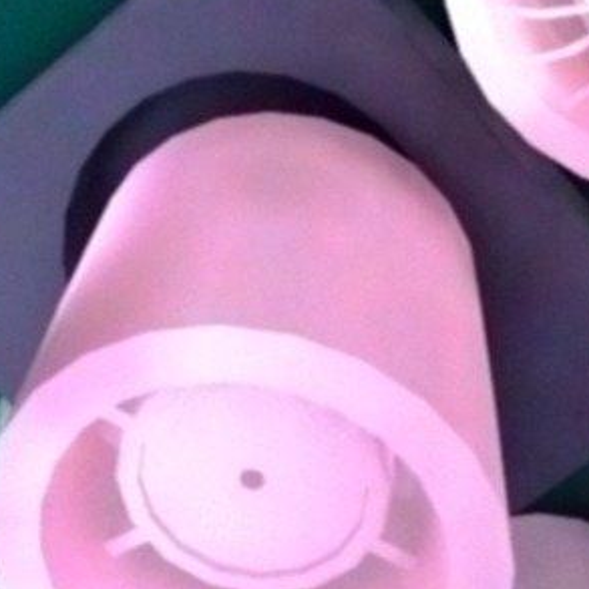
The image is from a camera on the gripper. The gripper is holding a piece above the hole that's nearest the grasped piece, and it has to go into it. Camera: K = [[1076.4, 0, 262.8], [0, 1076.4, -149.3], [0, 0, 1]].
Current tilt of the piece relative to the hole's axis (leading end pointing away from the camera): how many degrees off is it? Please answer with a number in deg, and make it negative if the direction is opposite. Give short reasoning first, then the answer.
Leading end at (282, 287)
30 mm back along its center line: (259, 435)
If it were straight, that would be at (259, 399)
The difference has a component of 36.5 px further from the camera
At about 7.3 px/mm, that's 36.5 / 7.3 = 5.0 mm
Its back end leans asin(5.0 / 30) = 10° that way, so its leading end points nearer to the camera
Answer: -10
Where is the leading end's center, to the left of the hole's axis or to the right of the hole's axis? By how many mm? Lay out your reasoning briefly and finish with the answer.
Leading end at (282, 287), hole at (249, 260)
Gap along the axis ≈ 8.4 mm
Pushed straight in, it lands at (287, 262)
Its miss has a component of 36.8 px to the right
Scale that way ≈ 6.12 px/mm
Offset = 36.8 / 6.12 = 6.0 mm
Answer: right, 6.0 mm
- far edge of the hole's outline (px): (208, 436)
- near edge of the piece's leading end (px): (324, 118)
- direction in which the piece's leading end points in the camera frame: [0.12, -0.25, 0.96]
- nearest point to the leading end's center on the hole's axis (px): (243, 284)
